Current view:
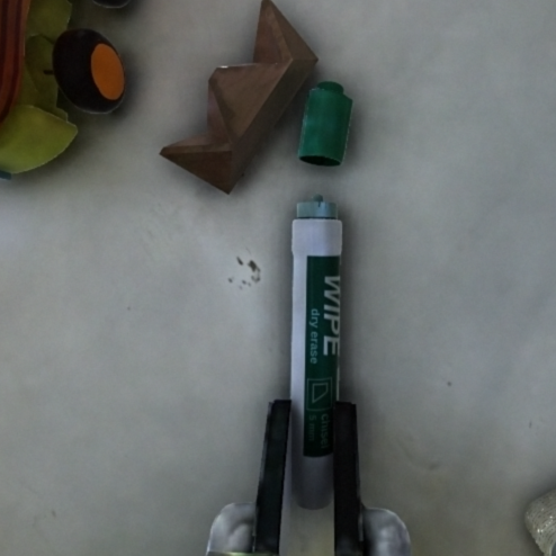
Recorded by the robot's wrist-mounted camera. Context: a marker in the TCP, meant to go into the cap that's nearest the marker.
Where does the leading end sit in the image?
(317, 193)
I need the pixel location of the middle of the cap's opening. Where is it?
(320, 161)
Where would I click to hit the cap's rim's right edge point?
(340, 163)
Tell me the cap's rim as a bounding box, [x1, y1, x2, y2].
[299, 155, 340, 166]
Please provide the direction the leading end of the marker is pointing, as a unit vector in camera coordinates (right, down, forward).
[0.02, -1.00, 0.05]
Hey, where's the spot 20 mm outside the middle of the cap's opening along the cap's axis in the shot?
(312, 216)
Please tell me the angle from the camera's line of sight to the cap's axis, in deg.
77
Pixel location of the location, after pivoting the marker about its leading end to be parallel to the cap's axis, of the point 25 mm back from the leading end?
(308, 264)
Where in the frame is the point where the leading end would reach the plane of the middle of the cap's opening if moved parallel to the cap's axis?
(322, 160)
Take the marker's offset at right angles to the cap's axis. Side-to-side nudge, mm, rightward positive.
-0.7 mm
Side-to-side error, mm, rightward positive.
0.7 mm
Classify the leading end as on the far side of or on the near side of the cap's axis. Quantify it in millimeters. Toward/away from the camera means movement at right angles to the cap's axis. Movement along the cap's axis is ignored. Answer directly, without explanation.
1.7 mm to the near side
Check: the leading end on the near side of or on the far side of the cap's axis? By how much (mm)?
1.7 mm to the near side
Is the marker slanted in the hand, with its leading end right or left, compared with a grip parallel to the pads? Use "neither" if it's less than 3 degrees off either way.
neither
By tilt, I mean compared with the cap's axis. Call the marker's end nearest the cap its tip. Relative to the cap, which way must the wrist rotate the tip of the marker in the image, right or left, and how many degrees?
Right, 7 degrees
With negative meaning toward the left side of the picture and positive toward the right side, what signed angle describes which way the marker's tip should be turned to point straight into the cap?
+7°
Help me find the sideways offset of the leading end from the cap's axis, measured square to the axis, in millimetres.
1.9
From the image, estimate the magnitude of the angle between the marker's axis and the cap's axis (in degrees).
7
